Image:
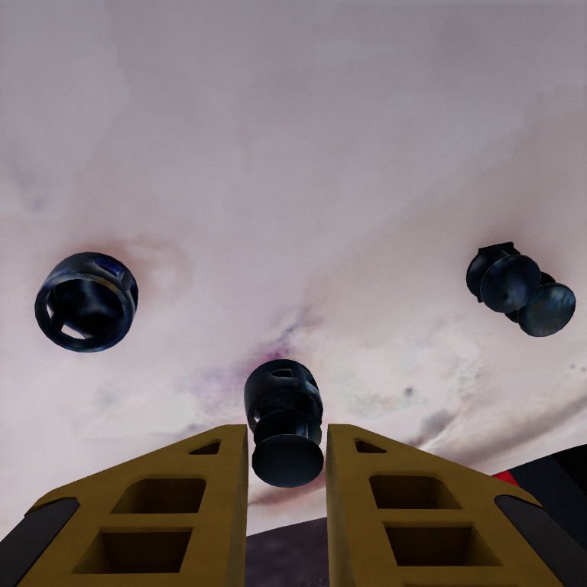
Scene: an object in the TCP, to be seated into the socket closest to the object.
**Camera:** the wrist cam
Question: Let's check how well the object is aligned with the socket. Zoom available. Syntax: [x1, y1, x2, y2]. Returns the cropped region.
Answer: [160, 330, 340, 510]
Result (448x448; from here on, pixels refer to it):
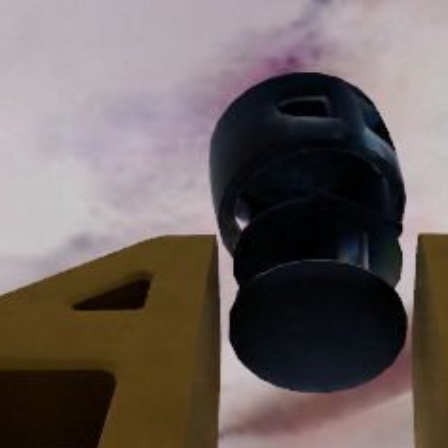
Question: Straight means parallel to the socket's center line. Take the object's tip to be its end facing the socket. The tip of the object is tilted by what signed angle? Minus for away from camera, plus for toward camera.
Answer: +4.1°
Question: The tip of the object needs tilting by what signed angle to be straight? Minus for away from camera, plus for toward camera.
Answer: -4.1°
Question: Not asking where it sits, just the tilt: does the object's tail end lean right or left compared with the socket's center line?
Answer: left
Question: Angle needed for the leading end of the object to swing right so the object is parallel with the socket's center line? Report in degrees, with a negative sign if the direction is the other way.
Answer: -9.8
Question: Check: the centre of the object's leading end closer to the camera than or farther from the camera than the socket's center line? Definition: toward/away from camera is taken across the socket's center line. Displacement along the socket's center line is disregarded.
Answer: closer
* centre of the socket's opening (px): (314, 216)
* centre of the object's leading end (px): (317, 257)
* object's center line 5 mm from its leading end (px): (317, 308)
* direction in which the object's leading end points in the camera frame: [-0.01, -0.52, 0.85]
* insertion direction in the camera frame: [-0.17, -0.43, 0.89]
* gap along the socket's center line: 8 mm
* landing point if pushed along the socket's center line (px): (303, 193)
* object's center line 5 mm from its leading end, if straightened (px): (328, 303)
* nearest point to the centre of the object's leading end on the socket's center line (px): (329, 281)
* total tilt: 10.6 degrees
